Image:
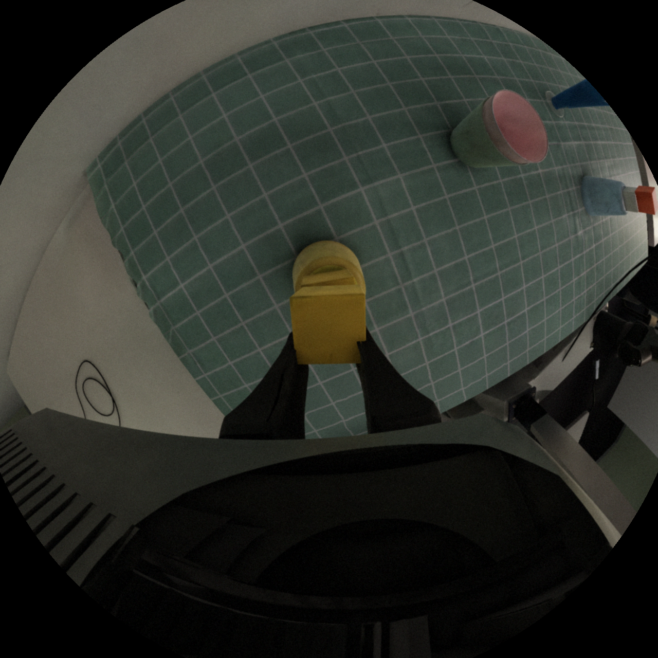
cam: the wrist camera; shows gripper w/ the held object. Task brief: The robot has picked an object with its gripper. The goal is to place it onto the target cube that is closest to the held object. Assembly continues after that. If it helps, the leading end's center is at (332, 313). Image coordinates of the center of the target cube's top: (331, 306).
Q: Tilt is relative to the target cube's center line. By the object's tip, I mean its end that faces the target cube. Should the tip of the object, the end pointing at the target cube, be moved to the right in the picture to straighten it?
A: No

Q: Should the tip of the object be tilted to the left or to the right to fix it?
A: The tip should be tilted to the left.

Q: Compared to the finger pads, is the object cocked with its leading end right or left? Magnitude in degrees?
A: 0°

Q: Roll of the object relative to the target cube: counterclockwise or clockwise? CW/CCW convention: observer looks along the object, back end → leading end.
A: Clockwise

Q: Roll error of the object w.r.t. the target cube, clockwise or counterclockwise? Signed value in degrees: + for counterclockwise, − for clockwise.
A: -6

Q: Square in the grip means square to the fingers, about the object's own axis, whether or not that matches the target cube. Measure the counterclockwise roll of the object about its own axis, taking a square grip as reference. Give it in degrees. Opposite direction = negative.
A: -5

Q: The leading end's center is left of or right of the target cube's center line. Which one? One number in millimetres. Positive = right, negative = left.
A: -0.2

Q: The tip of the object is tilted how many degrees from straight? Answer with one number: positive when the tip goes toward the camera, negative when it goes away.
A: -6°

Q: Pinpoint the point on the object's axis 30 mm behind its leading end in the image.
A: (329, 328)

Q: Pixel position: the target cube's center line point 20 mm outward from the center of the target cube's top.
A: (333, 316)

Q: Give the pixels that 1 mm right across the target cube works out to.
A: 1.5

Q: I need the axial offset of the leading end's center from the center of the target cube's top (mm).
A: 13.2 mm

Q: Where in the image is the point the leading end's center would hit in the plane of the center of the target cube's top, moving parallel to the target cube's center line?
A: (331, 307)
